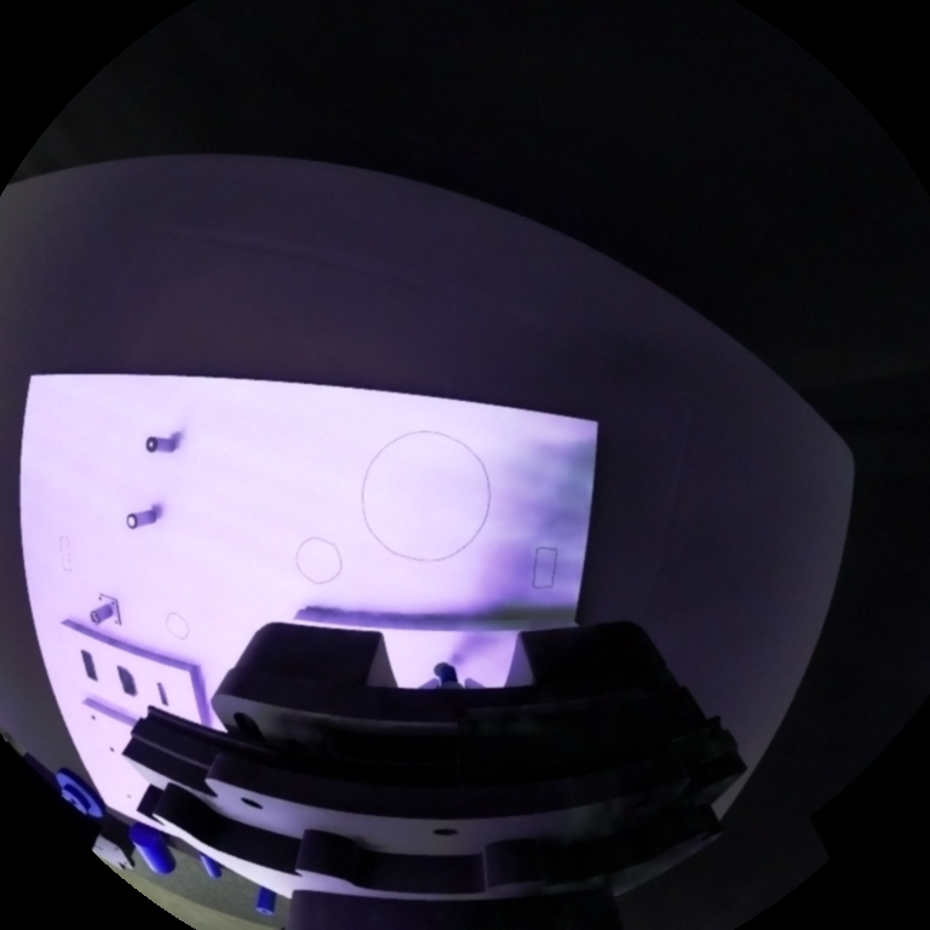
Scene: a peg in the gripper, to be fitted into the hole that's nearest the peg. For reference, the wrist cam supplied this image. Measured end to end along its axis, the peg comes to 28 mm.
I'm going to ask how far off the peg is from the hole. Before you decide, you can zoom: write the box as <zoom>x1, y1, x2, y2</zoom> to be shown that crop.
<zoom>380, 620, 510, 750</zoom>
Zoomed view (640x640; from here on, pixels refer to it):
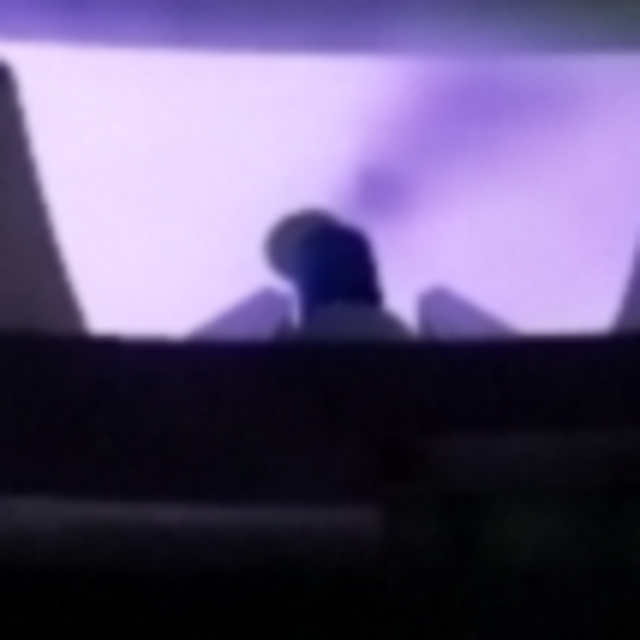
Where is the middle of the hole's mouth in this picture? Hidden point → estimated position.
(309, 247)
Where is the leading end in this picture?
(332, 254)
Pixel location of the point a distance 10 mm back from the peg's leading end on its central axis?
(340, 304)
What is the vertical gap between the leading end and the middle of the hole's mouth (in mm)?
7.0
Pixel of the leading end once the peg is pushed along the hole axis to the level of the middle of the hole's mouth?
(321, 220)
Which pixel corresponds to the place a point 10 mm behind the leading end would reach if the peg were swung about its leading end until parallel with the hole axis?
(349, 307)
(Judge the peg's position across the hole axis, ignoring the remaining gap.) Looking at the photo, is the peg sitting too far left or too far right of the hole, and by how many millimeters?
Too far right, 2.0 mm
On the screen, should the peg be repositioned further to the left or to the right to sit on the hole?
It should be repositioned further to the left.
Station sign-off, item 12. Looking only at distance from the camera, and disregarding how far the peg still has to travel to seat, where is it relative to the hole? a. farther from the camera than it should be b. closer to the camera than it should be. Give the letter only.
b
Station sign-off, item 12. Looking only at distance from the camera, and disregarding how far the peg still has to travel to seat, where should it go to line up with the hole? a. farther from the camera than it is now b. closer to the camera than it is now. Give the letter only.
a
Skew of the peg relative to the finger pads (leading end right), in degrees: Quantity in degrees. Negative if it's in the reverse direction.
-5
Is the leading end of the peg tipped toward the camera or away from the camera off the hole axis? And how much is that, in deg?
4 degrees away
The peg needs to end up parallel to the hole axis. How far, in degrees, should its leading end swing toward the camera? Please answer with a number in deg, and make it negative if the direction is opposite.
+4
